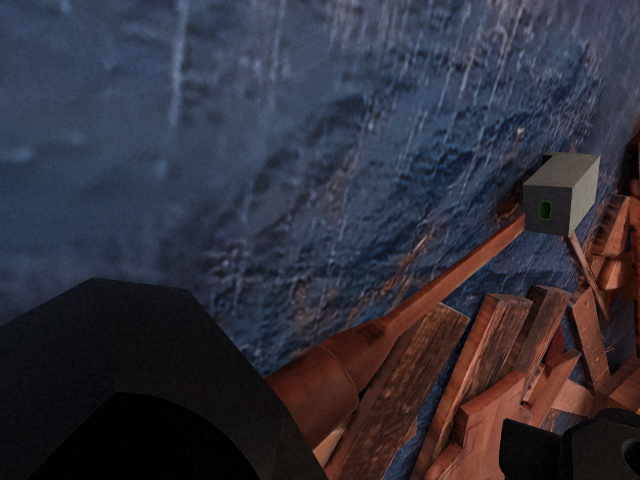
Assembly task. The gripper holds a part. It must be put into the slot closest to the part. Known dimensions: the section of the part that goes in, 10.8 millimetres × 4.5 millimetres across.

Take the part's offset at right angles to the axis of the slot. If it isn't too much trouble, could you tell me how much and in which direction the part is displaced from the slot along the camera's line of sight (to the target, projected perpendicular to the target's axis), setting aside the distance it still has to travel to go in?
9.8 mm toward the camera
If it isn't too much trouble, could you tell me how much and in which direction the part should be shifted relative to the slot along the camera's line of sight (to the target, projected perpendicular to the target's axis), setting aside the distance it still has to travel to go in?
9.8 mm away from the camera
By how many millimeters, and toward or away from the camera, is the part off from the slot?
9.8 mm toward the camera.
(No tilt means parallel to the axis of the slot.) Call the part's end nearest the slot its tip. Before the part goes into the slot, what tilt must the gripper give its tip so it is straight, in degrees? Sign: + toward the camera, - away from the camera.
-5°
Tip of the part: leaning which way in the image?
Right
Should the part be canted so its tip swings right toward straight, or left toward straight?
Left
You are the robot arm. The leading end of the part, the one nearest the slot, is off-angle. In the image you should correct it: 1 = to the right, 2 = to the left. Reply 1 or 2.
2
